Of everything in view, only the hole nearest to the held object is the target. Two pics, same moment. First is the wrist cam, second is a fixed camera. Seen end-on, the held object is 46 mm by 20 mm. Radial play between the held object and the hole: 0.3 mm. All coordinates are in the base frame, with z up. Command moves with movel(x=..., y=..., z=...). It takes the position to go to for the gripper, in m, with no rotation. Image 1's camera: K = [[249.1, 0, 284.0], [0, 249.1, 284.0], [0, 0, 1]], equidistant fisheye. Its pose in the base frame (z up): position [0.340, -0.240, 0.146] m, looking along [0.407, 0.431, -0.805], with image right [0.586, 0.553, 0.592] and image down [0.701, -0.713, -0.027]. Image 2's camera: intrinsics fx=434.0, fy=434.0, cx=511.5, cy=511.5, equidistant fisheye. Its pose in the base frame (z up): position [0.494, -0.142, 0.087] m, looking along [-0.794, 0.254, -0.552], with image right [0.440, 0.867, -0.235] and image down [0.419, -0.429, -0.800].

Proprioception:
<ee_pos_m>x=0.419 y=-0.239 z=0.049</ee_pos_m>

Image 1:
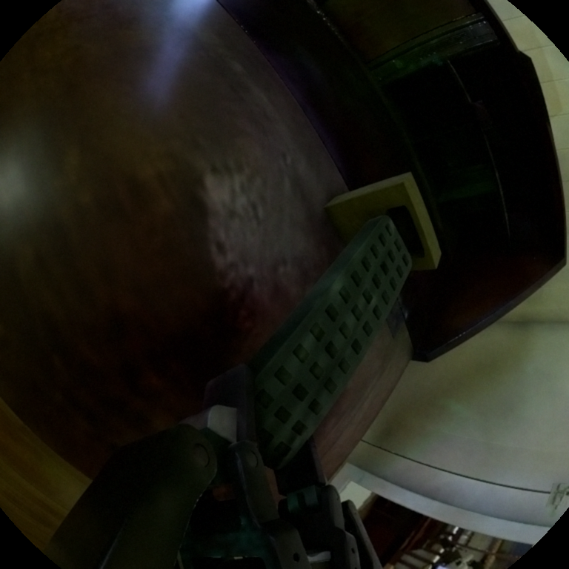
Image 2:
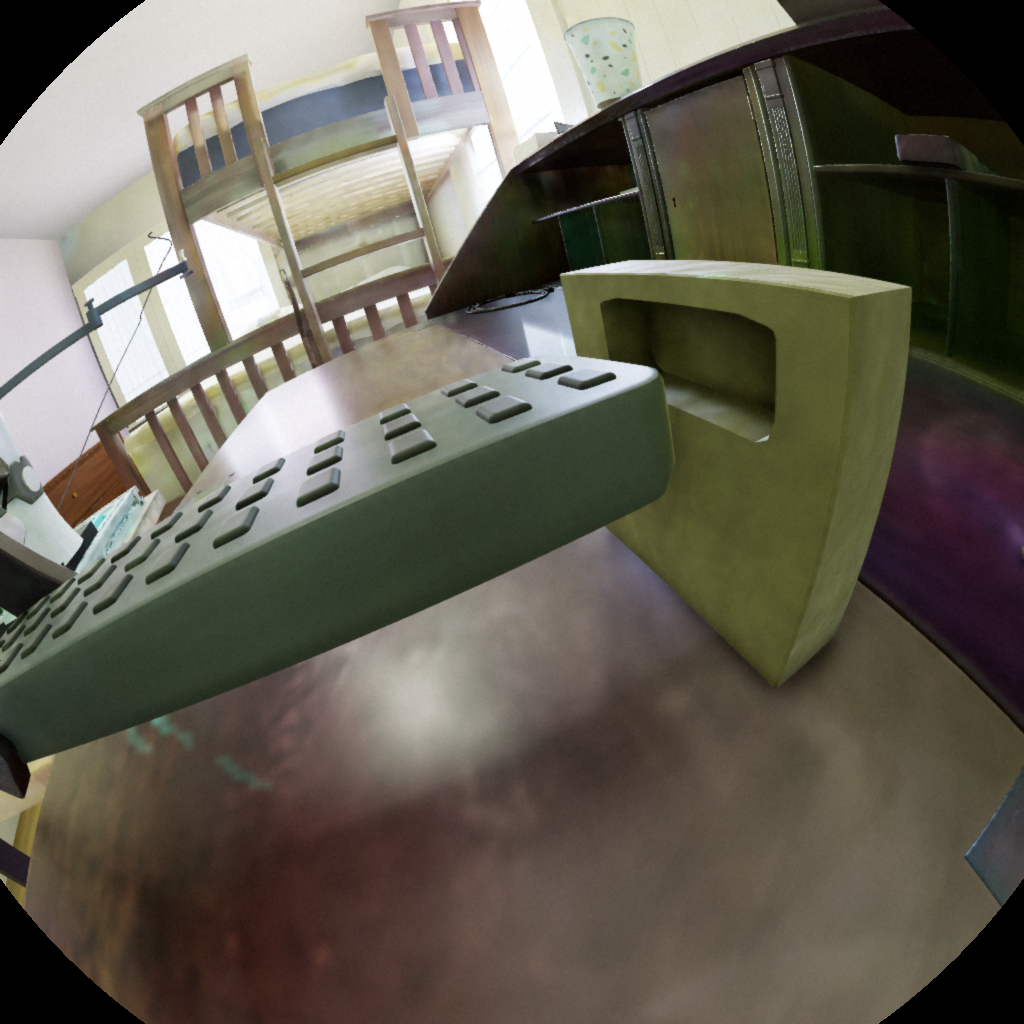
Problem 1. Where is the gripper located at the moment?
x=0.419 y=-0.239 z=0.049
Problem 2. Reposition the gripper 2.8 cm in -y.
movel(x=0.419, y=-0.267, z=0.049)
